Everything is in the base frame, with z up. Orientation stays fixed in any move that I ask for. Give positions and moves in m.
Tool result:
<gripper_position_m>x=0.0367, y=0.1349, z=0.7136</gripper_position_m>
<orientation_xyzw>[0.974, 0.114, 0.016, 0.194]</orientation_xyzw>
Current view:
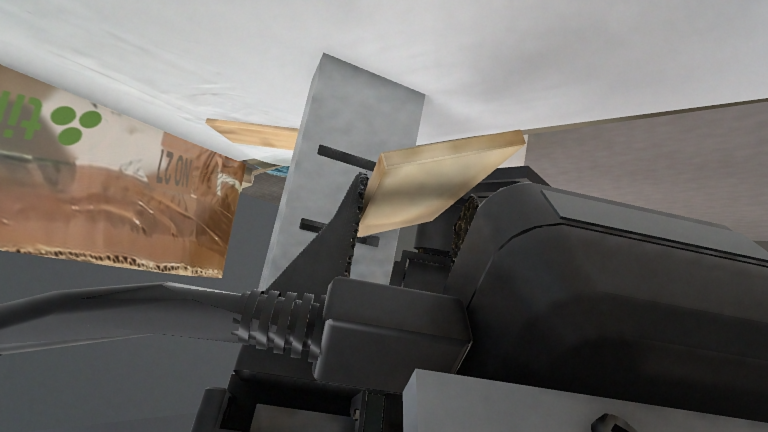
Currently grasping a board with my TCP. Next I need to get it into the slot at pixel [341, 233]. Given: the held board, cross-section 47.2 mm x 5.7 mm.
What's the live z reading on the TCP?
0.7136 m
